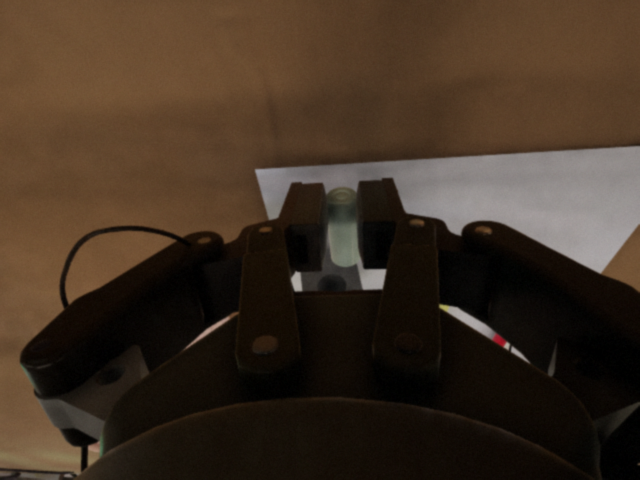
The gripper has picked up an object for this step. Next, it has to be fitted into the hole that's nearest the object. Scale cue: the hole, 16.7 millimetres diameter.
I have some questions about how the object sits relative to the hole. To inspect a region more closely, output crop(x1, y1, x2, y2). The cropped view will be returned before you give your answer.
crop(250, 160, 440, 350)
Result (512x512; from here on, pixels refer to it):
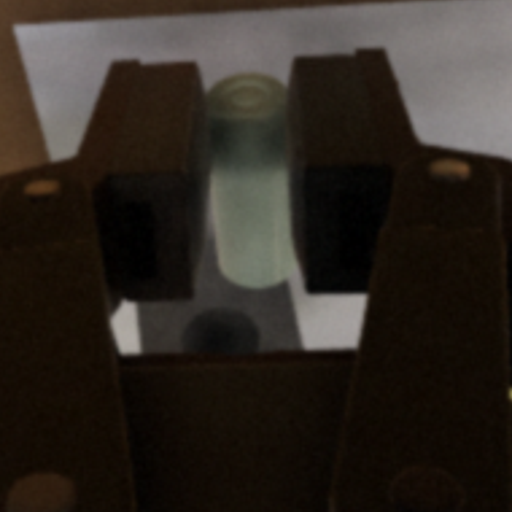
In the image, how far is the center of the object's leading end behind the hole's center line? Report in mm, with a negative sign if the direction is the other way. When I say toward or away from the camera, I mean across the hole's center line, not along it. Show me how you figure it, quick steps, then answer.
Leading end at x=258, y=260, hole at x=220, y=339
Gap along the axis ≈ 26.3 mm
Pushed straight in, it lands at x=263, y=338
Its miss has a component of 2.5 px toward the viewer
Scale that way ≈ 3.9 px/mm
Offset = 2.5 / 3.9 = 0.6 mm
Answer: -0.6
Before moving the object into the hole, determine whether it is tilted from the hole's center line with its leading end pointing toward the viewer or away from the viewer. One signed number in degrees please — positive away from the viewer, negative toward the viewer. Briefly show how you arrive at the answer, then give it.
Leading end at x=258, y=260
30 mm back along its center line: x=249, y=136
If it were straight, that would be at x=251, y=150
The difference has a component of 14.2 px away from the viewer
At about 4.08 px/mm, that's 14.2 / 4.08 = 3.5 mm
Its back end leans asin(3.5 / 30) = 7° that way, so its leading end points toward the viewer
Answer: -7
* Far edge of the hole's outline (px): x=218, y=308
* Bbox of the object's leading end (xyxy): [218, 233, 297, 289]
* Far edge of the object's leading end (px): x=255, y=233
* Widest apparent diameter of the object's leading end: 79 px
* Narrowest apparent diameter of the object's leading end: 55 px
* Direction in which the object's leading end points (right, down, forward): [0.09, 0.74, 0.66]
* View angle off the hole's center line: 35 deg
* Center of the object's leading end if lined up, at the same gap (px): x=211, y=262
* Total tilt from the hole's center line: 7 deg
